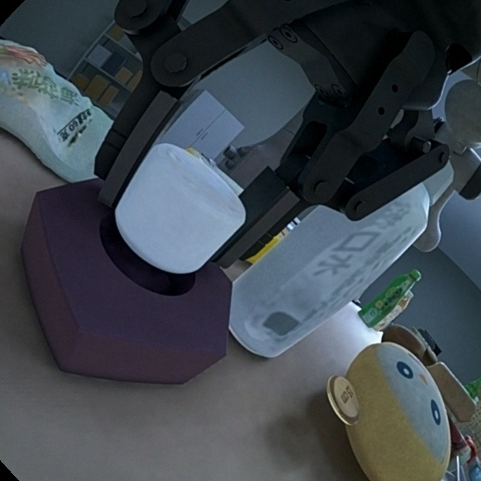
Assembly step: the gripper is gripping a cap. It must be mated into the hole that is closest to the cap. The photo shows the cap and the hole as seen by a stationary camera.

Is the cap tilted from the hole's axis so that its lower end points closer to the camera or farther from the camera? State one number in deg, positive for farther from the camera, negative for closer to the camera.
4.8
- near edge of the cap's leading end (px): (140, 259)
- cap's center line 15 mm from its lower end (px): (185, 200)
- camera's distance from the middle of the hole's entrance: 7.9 cm
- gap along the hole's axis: 0.004 m
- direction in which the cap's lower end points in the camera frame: [-0.69, 0.65, 0.31]
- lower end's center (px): (161, 231)
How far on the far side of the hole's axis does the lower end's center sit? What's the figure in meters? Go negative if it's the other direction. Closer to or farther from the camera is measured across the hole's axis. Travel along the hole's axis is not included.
0.007
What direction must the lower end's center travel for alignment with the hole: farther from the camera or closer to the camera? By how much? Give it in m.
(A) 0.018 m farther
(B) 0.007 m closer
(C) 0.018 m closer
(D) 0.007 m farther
B
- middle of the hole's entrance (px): (150, 247)
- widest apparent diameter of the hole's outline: 114 px
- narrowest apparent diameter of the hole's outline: 62 px
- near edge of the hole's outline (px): (128, 278)
